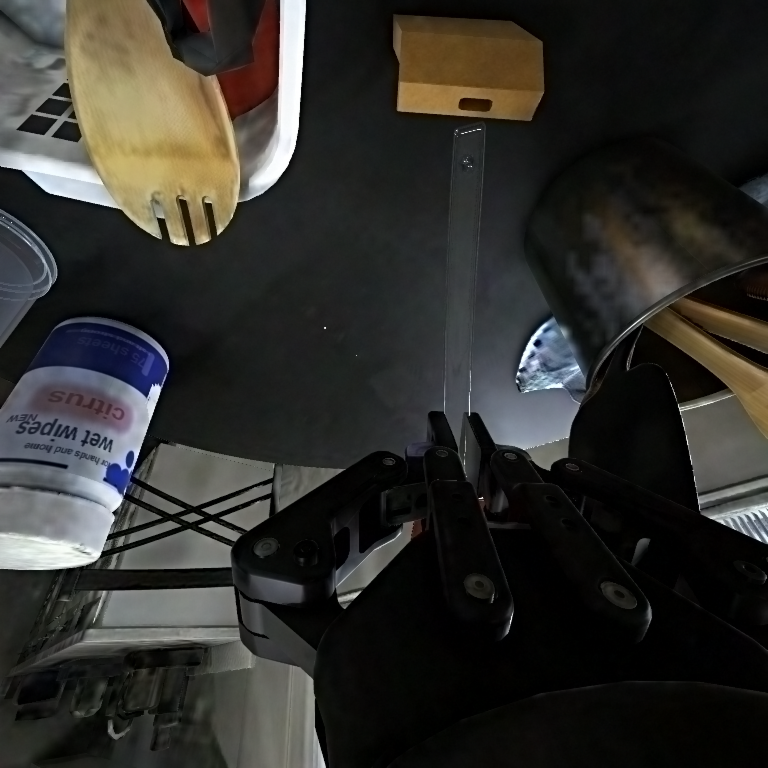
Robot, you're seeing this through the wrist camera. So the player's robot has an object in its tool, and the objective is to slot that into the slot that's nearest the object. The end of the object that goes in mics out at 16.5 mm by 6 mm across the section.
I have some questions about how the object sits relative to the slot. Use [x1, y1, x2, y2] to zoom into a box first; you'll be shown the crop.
[400, 60, 570, 230]
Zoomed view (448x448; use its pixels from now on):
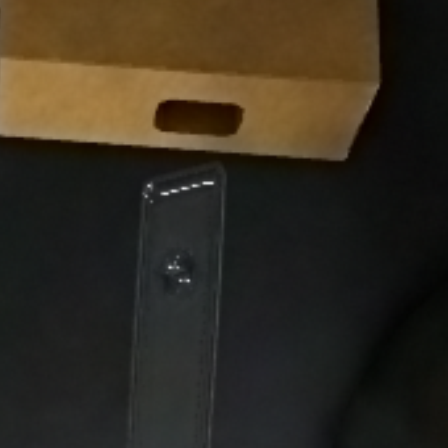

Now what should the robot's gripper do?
Tilt the object's tail end 4.8° to the near side, pivoting on its leading end. Roll it 23.3° clockwise, as seen from its tail end. Move the object 2.5 mm right. Then guide it straight in.
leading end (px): [184, 176]
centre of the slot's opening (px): [198, 118]
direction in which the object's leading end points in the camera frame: [0.06, -0.99, 0.12]
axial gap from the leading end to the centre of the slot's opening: 12.9 mm
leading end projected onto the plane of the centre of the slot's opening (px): [185, 121]
